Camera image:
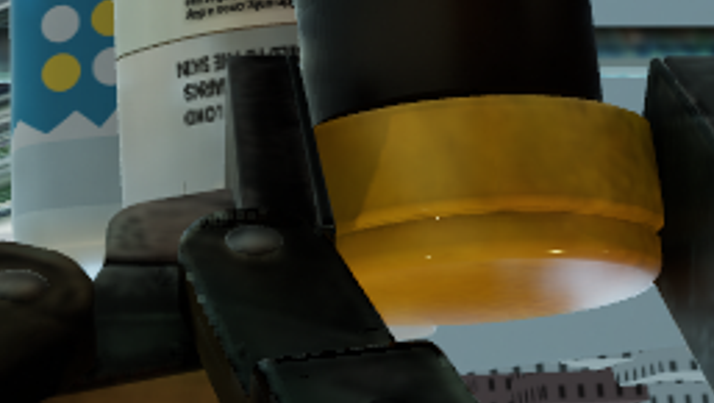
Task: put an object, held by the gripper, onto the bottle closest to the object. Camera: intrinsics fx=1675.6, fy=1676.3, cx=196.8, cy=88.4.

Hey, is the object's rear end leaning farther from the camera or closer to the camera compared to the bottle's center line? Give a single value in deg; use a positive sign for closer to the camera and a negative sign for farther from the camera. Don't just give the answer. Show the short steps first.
If it were straight, the object would be seen about 77° from end-on
It's seen about 75° from end-on
Its rear end leans 77 - 75 = 2° closer to the camera, so its leading end points farther from the camera
Answer: 2

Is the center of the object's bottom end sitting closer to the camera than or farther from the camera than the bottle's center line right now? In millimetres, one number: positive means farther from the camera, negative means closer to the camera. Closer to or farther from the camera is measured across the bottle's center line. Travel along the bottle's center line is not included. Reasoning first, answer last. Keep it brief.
Leading end at (458,152), bottle at (453,128)
Gap along the axis ≈ 3.1 mm
Pushed straight on, it lands at (455,124)
Its miss has a component of 3.7 px closer to the camera
Scale that way ≈ 2.22 px/mm
Offset = 3.7 / 2.22 = 1.7 mm
Answer: -1.7
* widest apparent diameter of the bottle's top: 301 px
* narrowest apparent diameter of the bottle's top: 69 px
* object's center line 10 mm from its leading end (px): (466,245)
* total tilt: 2 deg
